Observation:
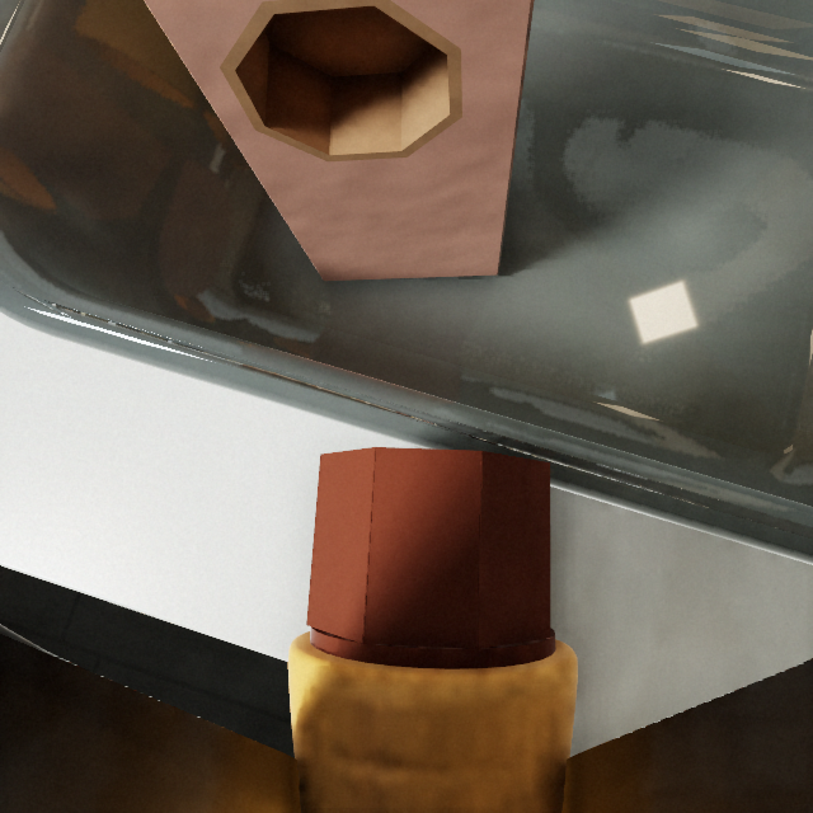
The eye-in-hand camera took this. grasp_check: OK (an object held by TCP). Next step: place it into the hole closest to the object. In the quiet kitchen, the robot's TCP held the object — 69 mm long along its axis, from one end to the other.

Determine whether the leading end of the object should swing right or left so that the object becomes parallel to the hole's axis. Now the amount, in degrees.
Left, 1°
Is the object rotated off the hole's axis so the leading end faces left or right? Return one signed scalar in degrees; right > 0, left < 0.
+1
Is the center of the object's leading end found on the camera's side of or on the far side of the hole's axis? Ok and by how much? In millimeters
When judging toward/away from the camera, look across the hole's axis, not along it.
Camera's side, 1.1 mm
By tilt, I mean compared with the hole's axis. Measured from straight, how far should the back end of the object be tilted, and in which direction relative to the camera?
2°, away from the camera
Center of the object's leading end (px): [435, 460]
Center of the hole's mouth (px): [347, 93]
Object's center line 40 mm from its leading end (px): [430, 782]
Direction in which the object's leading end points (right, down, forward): [0.02, -0.98, 0.21]
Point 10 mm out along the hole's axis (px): [346, 151]
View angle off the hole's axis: 52°
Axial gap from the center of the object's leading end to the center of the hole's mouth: 57.4 mm
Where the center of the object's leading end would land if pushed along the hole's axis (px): [434, 91]
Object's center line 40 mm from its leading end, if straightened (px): [436, 777]
